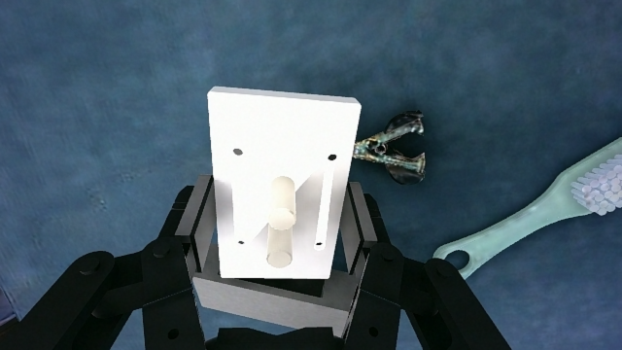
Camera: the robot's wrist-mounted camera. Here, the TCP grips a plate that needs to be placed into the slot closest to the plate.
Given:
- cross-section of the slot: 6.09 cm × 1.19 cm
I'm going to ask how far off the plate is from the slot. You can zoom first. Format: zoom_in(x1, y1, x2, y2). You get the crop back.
zoom_in(120, 60, 400, 340)
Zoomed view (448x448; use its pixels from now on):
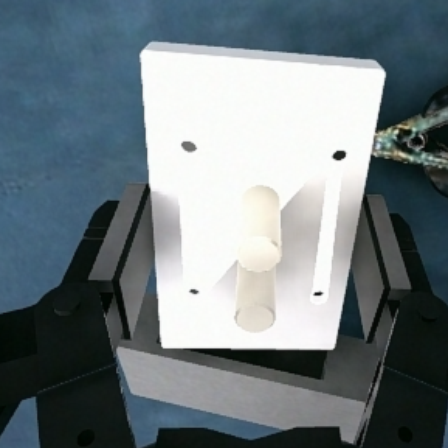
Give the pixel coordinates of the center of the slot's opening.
[243, 346]
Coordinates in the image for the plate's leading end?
[250, 337]
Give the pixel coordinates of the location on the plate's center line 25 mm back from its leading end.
[253, 283]
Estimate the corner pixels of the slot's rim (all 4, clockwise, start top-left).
[168, 314], [328, 349], [323, 380], [155, 342]
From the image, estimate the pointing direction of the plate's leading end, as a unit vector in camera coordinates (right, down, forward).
[-0.10, 0.87, 0.48]
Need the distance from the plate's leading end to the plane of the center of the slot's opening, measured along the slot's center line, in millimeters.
5.6 mm
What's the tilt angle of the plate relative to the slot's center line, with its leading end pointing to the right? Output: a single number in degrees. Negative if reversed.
-1
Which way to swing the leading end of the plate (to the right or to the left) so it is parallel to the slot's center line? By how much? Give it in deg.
right, 1°
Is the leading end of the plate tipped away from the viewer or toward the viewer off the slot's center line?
toward
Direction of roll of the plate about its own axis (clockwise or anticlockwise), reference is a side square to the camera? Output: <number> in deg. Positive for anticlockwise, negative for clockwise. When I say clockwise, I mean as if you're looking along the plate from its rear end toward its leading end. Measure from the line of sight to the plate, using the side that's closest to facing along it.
1
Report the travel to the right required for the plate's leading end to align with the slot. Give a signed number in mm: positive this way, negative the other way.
-2.4
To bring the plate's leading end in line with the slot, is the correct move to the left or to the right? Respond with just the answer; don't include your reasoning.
left
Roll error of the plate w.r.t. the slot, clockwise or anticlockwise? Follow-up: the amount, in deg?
anticlockwise, 13°
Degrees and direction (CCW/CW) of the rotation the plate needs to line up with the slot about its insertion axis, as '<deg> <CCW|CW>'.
13 CW
